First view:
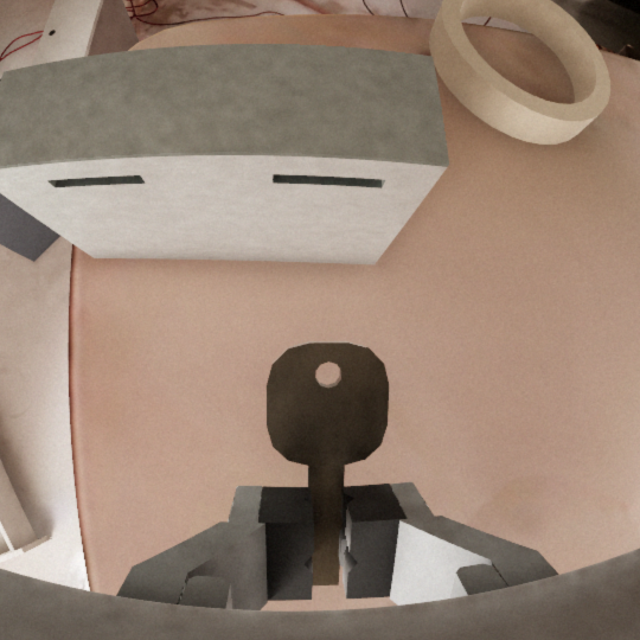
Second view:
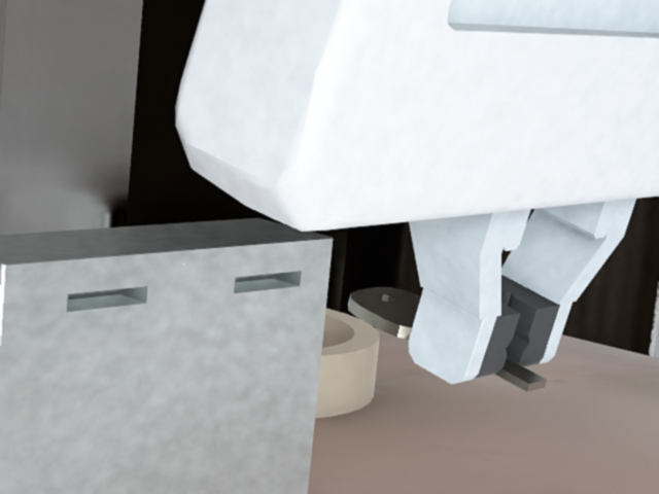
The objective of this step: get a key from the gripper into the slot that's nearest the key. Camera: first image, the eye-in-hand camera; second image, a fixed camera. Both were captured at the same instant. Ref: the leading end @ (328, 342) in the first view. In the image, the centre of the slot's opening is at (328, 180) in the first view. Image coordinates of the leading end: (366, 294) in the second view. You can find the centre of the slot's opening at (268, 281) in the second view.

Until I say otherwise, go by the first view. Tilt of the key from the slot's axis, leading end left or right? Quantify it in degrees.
Left, 1 degree
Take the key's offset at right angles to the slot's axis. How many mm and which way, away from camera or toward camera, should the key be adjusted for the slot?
4.3 mm away from the camera.
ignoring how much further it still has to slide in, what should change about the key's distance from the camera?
make it farther
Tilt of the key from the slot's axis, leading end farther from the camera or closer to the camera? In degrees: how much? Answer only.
Closer, 11 degrees
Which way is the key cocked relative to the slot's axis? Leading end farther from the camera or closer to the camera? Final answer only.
Closer
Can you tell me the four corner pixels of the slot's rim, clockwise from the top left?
(272, 174), (386, 179), (381, 188), (272, 183)
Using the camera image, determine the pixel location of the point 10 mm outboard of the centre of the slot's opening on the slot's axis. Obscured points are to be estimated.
(328, 223)
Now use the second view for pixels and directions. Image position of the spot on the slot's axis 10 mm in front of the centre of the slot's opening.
(294, 289)
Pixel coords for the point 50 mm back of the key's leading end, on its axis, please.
(523, 378)
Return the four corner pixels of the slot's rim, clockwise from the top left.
(235, 277), (301, 270), (299, 286), (233, 293)
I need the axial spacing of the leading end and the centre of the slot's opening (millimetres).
34.9 mm
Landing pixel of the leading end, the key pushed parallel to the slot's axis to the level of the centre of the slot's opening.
(268, 266)
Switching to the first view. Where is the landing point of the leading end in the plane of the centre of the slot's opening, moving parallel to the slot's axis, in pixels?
(329, 171)
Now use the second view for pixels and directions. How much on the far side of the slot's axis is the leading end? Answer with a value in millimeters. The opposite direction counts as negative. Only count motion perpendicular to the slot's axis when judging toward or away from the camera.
-1.4
